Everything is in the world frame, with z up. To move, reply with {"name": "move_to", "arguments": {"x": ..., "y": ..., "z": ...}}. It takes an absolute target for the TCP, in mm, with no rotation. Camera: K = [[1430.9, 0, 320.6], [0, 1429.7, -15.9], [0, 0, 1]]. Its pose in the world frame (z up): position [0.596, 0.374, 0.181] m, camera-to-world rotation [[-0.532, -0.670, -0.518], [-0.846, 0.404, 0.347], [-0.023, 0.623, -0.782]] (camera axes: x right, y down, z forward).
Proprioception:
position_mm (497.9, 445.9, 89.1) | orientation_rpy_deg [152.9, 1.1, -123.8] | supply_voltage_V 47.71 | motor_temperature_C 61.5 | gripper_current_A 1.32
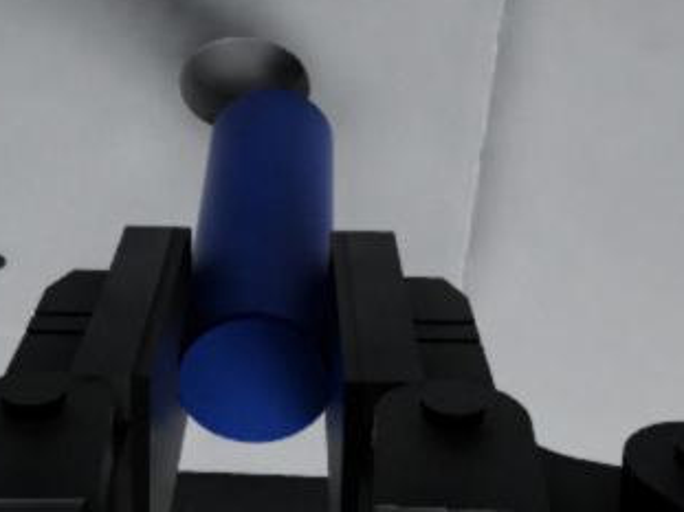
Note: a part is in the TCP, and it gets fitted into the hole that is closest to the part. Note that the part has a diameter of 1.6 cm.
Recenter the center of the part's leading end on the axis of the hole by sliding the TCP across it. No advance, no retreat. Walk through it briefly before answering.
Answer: Now at (497.9, 445.9, 89.1)
Move by (5.2, 1.4, 0.0)
x: 497.9 + 5.2 = 503.1
y: 445.9 + 1.4 = 447.3
z: 89.1 + 0.0 = 89.1
So: {"name": "move_to", "arguments": {"x": 503.1, "y": 447.3, "z": 89.1}}
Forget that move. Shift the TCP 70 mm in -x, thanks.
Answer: {"name": "move_to", "arguments": {"x": 427.9, "y": 445.9, "z": 89.1}}
